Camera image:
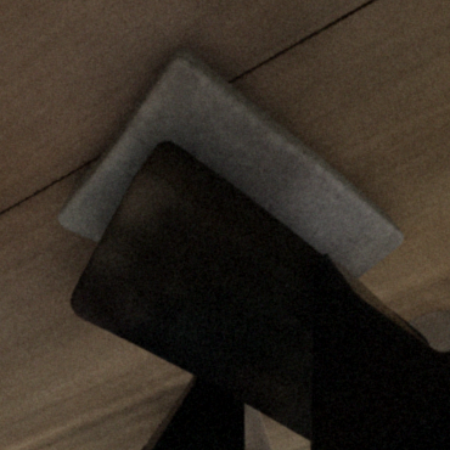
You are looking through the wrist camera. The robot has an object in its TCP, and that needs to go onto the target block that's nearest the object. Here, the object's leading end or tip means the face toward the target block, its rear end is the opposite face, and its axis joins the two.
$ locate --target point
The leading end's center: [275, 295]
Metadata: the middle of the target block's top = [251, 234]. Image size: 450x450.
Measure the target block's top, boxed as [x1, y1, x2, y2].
[53, 56, 412, 332]
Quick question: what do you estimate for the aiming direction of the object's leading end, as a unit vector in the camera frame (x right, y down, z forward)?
[0.00, -0.41, 0.91]
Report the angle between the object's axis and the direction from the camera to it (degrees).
44°
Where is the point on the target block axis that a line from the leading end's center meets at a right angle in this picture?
[256, 262]
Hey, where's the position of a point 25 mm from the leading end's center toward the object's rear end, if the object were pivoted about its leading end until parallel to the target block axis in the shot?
[292, 363]
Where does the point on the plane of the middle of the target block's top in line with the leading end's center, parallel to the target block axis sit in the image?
[269, 266]
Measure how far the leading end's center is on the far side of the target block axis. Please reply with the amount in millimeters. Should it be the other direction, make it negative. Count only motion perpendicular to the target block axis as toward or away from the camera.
+19
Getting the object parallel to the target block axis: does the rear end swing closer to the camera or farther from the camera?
farther
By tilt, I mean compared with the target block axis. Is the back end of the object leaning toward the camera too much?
Yes
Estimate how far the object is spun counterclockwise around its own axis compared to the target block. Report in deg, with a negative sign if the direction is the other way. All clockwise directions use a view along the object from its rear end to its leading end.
0
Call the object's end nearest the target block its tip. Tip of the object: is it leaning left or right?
Right.
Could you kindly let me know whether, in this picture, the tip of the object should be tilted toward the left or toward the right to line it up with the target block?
The tip should be tilted toward the left.
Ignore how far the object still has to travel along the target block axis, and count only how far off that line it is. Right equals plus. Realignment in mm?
-4 mm
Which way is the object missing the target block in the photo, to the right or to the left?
It's missing it to the right.
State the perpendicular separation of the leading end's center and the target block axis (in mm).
19 mm
